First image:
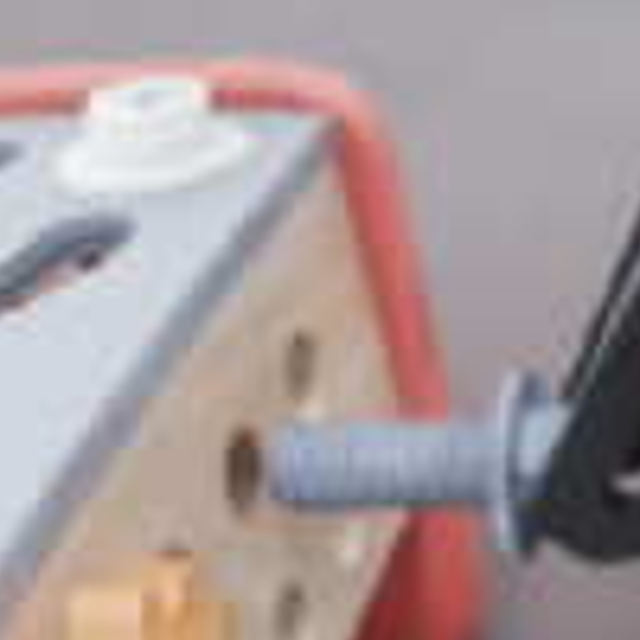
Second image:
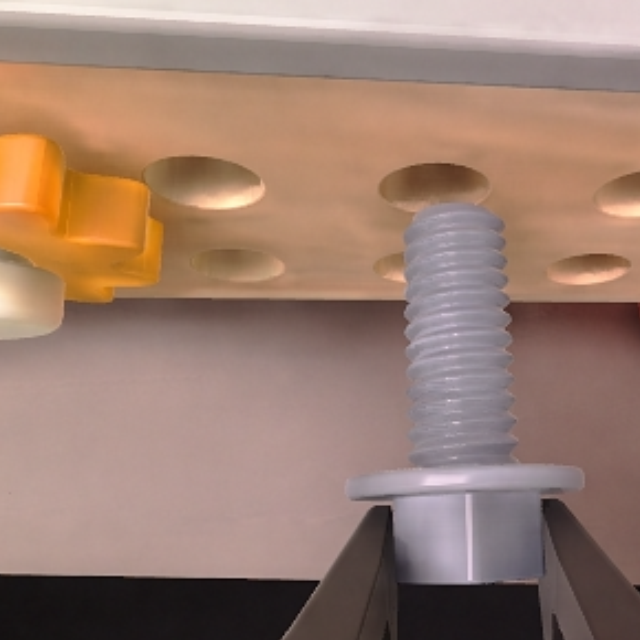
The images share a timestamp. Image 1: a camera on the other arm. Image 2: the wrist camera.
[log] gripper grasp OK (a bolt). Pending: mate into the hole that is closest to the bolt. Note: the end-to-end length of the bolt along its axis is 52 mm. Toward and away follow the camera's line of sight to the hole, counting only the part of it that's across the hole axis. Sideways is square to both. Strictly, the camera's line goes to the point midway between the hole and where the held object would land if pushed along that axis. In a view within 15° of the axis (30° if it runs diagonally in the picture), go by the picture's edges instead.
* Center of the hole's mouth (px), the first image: (245, 476)
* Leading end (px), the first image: (279, 465)
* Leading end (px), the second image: (456, 218)
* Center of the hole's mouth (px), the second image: (434, 189)
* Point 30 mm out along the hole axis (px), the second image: (438, 377)
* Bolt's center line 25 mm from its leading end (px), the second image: (463, 377)
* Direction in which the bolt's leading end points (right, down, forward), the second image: [-0.04, -0.95, 0.31]
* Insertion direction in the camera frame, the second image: [-0.03, -0.94, 0.35]
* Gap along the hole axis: 4.8 mm
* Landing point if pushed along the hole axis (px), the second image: (455, 190)
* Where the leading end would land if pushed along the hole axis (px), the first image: (252, 467)

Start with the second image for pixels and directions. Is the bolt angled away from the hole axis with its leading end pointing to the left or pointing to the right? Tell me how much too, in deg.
0.5° left

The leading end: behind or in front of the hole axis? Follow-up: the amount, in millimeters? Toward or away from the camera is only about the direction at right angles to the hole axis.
0.7 mm behind

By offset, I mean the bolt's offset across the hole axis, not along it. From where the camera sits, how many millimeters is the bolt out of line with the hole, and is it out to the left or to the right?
3.3 mm, to the right

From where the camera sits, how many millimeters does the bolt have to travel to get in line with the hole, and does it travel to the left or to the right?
3.3 mm, to the left

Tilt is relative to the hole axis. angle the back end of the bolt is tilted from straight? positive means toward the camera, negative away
-2.4°

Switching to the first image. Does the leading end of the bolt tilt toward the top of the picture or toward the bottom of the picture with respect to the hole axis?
Up

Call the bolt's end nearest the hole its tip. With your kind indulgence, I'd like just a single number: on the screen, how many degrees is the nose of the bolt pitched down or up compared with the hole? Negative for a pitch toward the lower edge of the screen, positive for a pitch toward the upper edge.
+1.6°
